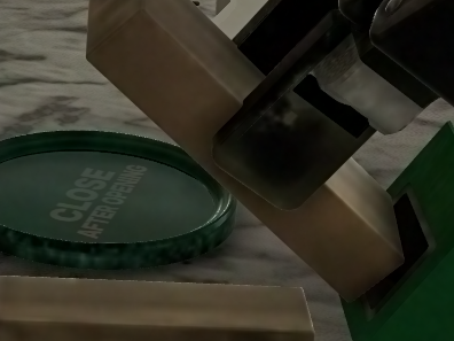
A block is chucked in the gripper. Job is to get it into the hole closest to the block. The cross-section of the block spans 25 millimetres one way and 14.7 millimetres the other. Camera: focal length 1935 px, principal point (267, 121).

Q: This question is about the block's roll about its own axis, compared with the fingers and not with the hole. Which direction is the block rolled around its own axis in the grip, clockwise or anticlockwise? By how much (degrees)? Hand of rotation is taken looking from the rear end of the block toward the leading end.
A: clockwise, 1.4 degrees
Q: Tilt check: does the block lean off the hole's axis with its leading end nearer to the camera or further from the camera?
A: further
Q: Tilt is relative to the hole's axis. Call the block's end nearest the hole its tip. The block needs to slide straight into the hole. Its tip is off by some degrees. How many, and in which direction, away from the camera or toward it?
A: 6.7 degrees, away from the camera.
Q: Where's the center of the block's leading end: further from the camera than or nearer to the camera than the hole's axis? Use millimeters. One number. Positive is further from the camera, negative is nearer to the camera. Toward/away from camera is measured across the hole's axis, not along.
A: 3
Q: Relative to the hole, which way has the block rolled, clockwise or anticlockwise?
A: clockwise
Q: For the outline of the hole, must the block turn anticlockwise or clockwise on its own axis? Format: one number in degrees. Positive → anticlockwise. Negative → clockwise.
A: 7.8
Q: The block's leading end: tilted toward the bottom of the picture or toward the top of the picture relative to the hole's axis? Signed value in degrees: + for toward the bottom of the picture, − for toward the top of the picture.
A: 6.3
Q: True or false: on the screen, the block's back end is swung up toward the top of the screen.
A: True
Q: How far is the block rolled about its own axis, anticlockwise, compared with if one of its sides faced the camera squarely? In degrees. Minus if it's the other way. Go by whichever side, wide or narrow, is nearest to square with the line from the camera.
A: -19.1
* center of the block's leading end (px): (371, 249)
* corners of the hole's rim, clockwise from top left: (406, 191), (429, 246), (371, 311), (352, 252)
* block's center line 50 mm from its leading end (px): (205, 91)
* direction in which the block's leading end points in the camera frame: [0.66, 0.63, 0.40]
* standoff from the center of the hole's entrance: 2 mm
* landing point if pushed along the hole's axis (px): (378, 254)
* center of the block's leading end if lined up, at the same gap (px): (382, 244)
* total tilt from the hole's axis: 9.2 degrees
